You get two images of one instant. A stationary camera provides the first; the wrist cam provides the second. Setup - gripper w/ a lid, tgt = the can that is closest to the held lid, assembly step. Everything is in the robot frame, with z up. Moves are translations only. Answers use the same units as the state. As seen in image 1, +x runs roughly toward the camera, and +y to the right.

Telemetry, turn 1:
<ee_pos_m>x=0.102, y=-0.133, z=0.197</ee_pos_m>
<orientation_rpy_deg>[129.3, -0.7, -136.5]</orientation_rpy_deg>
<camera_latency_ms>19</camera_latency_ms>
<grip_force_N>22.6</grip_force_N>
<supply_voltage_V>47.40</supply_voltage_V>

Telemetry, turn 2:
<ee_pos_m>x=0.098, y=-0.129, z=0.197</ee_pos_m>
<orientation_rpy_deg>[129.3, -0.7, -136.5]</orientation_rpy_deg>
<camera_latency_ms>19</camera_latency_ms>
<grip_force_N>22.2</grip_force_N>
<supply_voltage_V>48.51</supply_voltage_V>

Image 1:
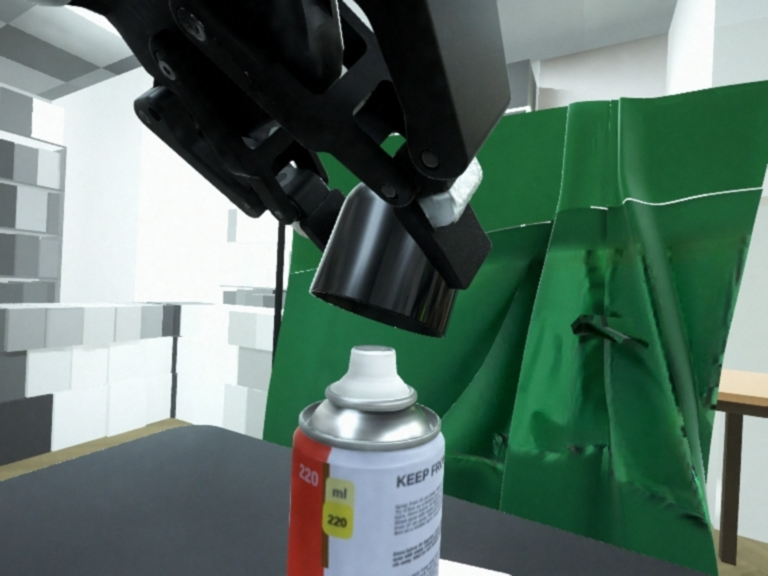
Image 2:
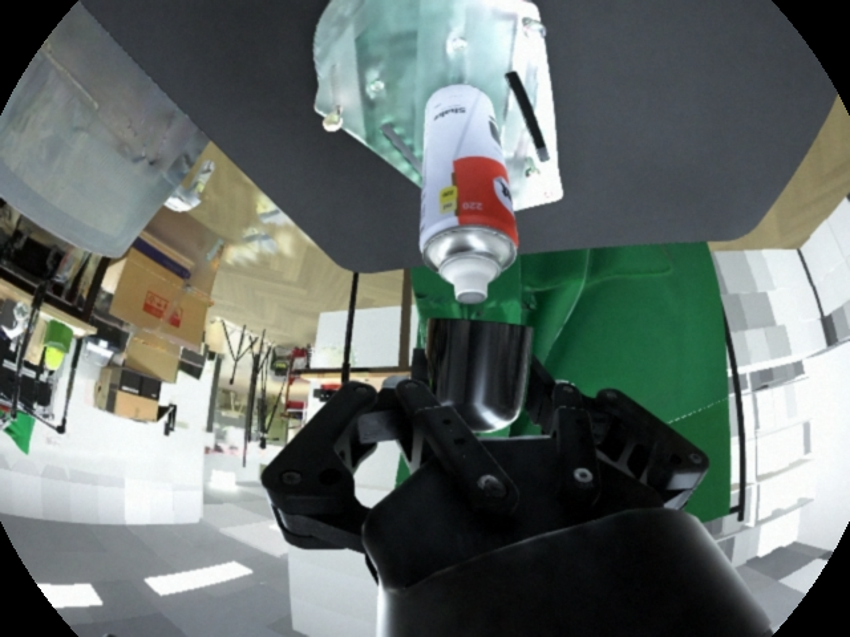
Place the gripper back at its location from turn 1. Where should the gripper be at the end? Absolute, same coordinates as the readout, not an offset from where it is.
x=0.102, y=-0.133, z=0.197
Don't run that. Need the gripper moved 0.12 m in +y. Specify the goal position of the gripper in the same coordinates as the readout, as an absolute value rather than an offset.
x=0.098, y=-0.009, z=0.197
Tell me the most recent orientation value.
[129.3, -0.7, -136.5]
